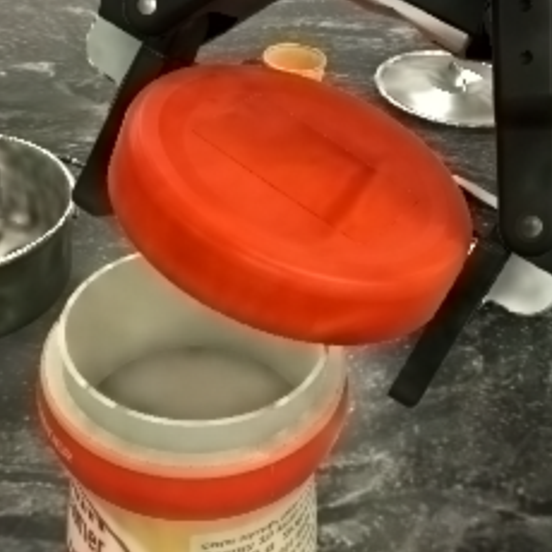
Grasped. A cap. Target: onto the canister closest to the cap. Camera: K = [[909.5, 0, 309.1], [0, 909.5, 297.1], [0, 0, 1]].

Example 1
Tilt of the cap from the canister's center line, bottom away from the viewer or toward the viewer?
away
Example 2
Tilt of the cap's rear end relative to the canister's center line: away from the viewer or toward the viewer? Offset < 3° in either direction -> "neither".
neither
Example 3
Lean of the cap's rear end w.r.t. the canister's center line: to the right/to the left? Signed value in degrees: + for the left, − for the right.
-15
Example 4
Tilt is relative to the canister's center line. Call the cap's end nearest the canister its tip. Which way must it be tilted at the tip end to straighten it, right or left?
right
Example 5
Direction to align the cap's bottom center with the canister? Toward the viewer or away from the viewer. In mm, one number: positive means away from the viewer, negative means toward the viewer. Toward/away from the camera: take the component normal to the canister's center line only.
+7.1
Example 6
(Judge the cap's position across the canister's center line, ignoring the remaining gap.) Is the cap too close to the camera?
Yes.
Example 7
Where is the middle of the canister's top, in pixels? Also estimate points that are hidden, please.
(196, 324)
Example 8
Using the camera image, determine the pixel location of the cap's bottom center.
(286, 214)
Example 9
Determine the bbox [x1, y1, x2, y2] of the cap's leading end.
[108, 109, 449, 347]
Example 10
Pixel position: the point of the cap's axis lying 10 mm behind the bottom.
(302, 176)
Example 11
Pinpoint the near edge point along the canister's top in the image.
(186, 425)
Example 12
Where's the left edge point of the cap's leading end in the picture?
(107, 164)
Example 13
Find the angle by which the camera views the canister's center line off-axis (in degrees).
48°
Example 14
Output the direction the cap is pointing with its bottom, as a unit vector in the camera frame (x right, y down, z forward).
[-0.34, 0.71, 0.62]
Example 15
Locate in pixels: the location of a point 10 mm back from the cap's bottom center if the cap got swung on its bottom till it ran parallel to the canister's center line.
(290, 173)
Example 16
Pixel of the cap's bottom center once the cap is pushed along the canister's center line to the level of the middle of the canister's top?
(274, 348)
